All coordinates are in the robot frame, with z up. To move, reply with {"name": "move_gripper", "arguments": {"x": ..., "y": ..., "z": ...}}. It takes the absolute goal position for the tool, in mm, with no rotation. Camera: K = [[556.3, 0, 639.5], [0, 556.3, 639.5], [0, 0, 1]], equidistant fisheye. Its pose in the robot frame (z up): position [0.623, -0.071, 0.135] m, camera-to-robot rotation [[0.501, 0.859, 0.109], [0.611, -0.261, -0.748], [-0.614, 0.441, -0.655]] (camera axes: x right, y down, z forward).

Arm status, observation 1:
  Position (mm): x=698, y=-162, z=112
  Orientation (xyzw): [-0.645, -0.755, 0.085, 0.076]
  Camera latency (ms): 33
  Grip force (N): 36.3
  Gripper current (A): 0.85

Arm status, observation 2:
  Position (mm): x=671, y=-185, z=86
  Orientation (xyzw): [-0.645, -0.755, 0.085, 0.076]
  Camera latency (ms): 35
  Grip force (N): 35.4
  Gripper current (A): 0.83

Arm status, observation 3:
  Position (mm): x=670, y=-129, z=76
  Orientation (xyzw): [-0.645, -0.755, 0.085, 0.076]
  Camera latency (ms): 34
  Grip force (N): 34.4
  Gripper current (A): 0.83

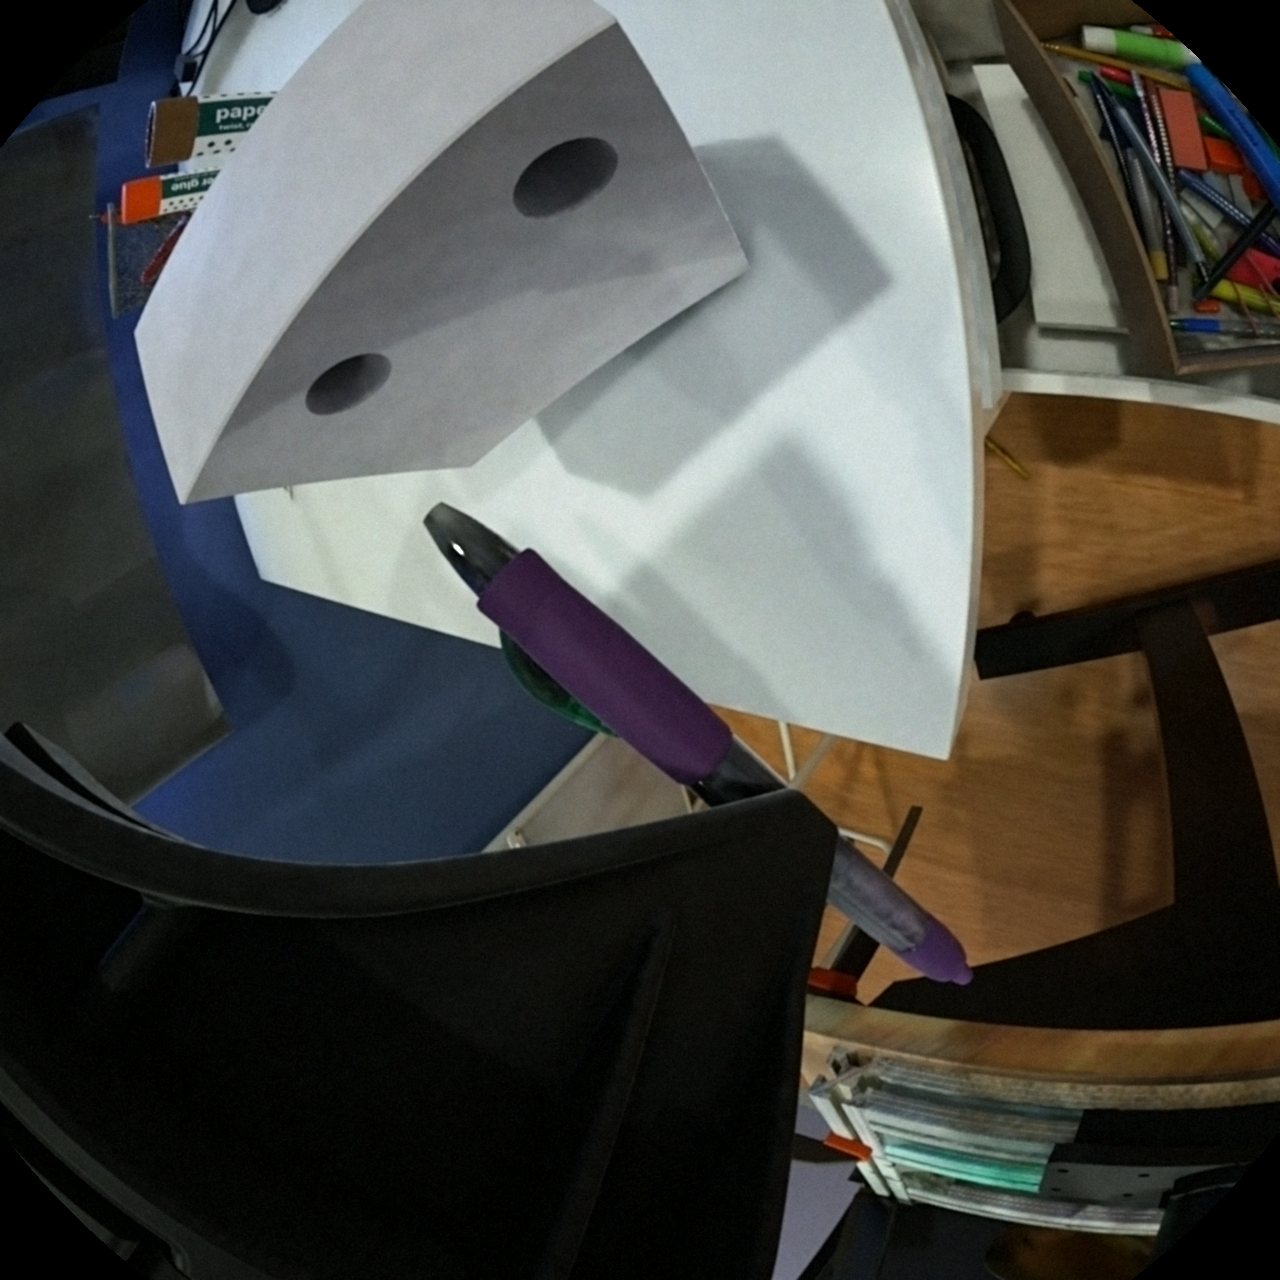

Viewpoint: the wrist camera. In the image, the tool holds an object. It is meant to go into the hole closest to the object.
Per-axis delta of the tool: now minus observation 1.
x=-28, y=33, z=-36
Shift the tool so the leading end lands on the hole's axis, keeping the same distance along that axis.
{"name": "move_gripper", "arguments": {"x": 670, "y": -135, "z": 76}}
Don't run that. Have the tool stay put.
{"name": "move_gripper", "arguments": {"x": 670, "y": -129, "z": 76}}
